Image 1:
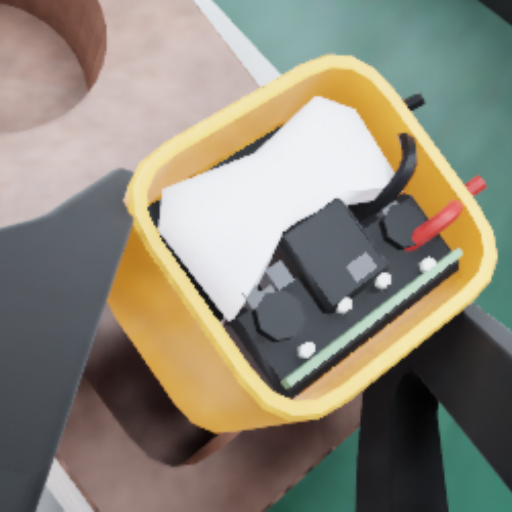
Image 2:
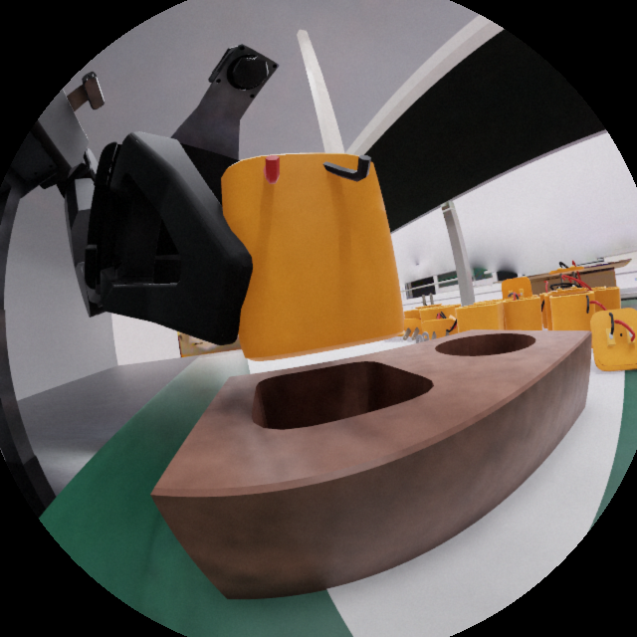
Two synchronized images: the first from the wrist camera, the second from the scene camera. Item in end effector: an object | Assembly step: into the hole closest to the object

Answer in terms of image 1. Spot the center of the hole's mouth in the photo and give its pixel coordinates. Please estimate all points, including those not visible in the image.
(198, 307)
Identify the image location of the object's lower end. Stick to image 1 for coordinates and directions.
(237, 295)
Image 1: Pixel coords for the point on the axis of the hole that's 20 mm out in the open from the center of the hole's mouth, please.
(238, 269)
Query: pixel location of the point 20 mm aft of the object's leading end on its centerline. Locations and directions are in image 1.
(282, 257)
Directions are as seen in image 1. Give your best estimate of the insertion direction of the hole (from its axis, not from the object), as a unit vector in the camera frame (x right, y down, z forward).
[-0.33, 0.33, 0.89]
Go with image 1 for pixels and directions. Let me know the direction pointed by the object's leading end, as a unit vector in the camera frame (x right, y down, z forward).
[-0.31, 0.30, 0.91]
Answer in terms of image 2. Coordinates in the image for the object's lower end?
(318, 345)
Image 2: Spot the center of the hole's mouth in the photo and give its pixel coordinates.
(331, 384)
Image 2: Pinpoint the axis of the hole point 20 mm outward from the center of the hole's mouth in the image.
(319, 296)
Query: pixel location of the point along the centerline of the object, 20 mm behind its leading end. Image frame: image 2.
(304, 254)
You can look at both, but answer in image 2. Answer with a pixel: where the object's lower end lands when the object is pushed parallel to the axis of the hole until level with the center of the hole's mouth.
(324, 388)
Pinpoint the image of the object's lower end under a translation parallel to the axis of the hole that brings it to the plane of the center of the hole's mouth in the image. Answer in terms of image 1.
(218, 311)
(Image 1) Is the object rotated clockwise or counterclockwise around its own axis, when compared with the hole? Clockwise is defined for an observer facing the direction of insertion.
Clockwise
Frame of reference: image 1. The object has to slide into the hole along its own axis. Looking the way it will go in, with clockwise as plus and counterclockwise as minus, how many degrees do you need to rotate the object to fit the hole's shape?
-2°
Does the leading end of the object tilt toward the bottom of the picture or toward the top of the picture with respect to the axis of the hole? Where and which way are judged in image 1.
Up
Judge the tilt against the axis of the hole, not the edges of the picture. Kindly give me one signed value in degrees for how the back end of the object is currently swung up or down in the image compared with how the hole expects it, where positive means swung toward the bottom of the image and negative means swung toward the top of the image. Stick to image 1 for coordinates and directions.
+2°
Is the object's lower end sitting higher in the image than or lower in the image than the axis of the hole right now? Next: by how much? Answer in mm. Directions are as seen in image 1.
0.4 mm lower
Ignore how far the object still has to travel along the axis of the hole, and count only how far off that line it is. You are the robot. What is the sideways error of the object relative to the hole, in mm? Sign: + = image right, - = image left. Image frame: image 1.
+3.0 mm
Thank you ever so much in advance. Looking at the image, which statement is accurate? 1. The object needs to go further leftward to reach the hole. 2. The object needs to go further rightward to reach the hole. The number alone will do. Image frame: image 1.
1
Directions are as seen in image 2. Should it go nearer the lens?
No
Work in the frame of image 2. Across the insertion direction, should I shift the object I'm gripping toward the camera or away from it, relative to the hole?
I should shift it away from the camera.
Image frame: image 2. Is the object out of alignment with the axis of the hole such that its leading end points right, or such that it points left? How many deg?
1 deg right
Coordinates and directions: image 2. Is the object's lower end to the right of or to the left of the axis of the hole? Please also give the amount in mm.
1.7 mm left
